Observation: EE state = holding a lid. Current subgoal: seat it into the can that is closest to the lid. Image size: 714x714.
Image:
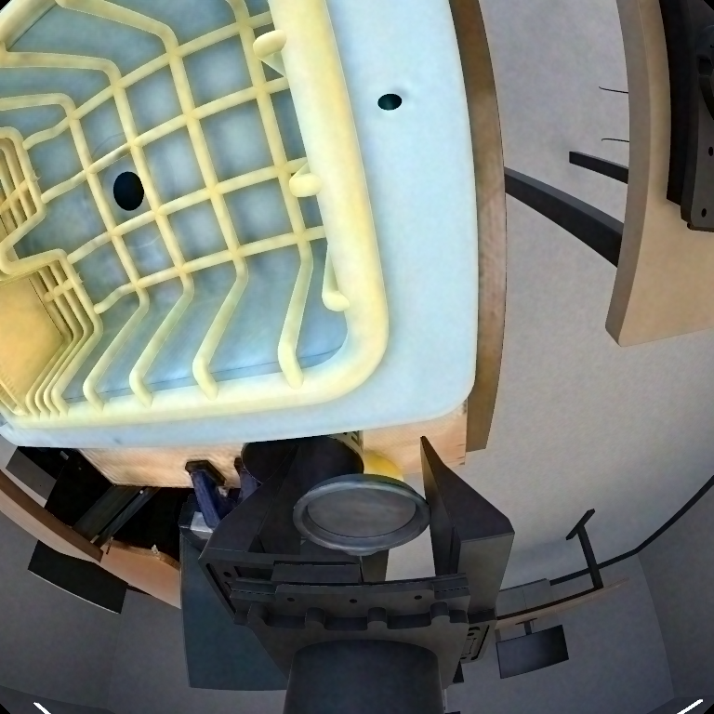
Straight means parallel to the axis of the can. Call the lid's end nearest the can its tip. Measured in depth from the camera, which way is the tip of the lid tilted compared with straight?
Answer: Away from the camera
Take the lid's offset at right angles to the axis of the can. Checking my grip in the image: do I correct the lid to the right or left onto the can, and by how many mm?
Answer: Left, 31.3 mm
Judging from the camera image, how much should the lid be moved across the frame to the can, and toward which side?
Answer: 31.3 mm toward the left
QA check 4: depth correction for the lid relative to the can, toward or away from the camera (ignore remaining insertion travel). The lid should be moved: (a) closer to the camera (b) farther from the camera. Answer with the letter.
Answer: a
